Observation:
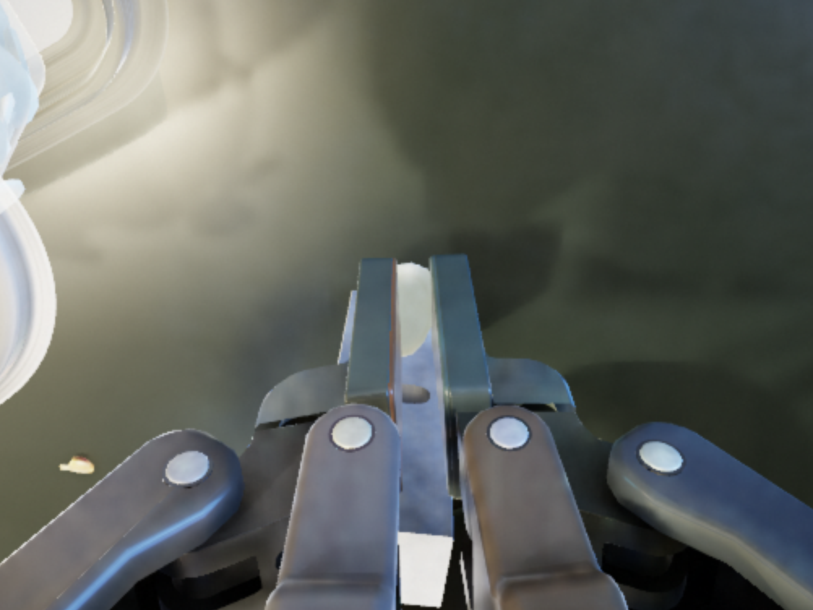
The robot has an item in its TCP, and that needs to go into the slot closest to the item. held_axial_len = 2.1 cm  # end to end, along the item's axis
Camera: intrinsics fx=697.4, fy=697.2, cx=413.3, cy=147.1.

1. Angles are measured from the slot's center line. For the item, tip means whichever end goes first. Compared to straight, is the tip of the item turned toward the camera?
Yes
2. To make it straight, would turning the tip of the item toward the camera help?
No
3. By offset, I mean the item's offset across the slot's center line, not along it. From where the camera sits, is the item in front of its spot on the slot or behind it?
behind
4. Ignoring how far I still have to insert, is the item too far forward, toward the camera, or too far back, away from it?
It's too far back.
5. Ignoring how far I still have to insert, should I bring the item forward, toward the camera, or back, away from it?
I should bring it forward.
